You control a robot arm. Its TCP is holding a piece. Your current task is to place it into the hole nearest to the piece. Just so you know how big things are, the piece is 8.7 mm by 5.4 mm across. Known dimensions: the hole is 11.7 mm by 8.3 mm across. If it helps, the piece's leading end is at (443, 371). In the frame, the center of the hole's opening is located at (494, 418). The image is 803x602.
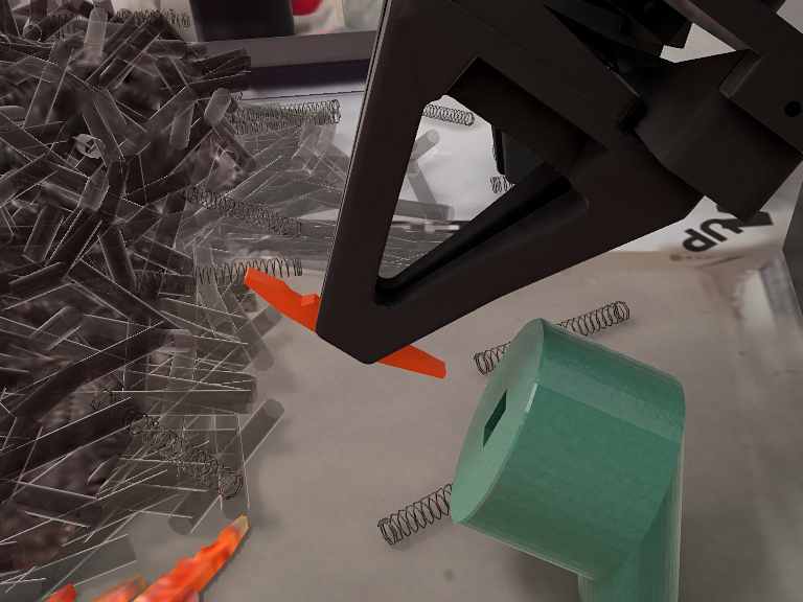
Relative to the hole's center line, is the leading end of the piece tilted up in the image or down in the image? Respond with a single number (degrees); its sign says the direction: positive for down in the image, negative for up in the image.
3.7
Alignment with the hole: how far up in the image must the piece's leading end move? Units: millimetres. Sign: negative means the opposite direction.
-5
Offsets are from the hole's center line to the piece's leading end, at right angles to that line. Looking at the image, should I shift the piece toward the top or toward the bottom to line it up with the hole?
Shift it toward the bottom of the image.
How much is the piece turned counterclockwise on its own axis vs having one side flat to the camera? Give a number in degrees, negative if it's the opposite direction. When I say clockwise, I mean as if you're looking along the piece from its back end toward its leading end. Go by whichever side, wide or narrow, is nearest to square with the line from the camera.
-22.4
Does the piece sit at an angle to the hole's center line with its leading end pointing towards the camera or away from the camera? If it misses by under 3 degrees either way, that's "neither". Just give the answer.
away
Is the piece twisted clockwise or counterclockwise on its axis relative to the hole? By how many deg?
8.3 degrees counterclockwise
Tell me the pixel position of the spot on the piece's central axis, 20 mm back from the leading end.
(364, 331)
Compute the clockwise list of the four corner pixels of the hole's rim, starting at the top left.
(506, 388), (505, 409), (482, 449), (484, 427)
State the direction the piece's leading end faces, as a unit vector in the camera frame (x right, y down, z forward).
[0.87, 0.45, 0.22]
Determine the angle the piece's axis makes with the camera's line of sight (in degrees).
73.8
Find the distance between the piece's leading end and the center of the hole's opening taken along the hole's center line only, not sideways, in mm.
14
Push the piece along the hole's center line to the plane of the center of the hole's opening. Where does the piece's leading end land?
(502, 396)
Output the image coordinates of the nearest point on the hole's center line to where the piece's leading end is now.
(435, 393)
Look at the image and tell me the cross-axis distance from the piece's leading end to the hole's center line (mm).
5
